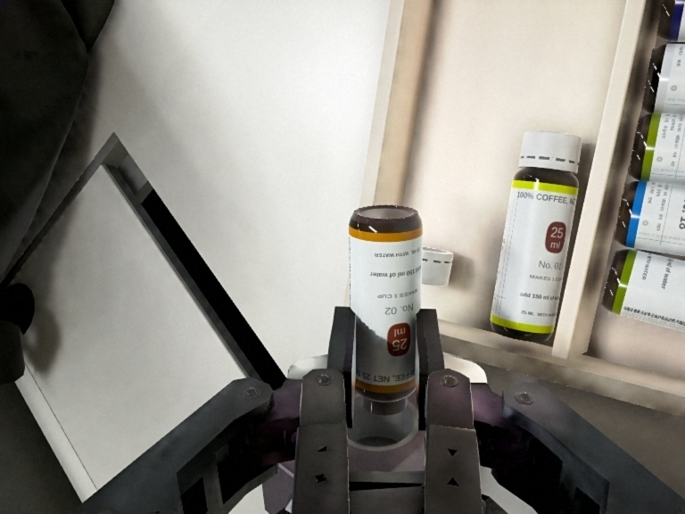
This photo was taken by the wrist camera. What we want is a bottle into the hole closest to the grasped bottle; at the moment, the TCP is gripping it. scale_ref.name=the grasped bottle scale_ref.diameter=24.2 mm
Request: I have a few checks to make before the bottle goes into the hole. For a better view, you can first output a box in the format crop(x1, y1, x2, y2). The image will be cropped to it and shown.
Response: crop(150, 130, 510, 490)
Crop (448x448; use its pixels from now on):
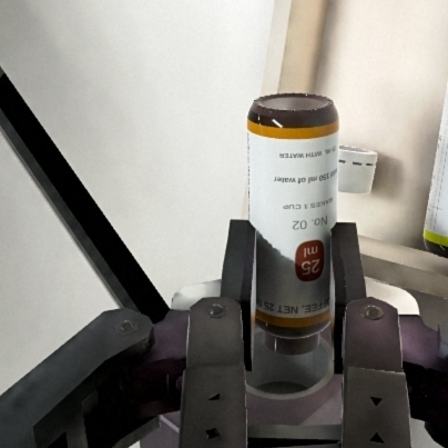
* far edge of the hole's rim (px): (281, 328)

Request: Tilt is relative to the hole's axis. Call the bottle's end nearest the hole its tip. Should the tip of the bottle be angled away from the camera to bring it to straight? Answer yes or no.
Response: yes

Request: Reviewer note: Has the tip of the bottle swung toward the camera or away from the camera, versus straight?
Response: The tip has swung 9° toward the camera.
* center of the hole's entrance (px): (281, 359)
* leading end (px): (291, 340)
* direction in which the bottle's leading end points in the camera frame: [0.01, 0.95, 0.30]
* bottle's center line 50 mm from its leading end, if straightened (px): (291, 186)

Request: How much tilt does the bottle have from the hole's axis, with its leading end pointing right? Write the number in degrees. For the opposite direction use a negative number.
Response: -1

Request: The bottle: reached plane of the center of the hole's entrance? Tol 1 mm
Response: no
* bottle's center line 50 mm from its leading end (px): (292, 174)

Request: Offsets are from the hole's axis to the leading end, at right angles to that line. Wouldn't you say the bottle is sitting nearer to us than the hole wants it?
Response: Yes

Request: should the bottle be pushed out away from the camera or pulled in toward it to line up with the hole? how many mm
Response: pushed out away from the camera, 2.8 mm
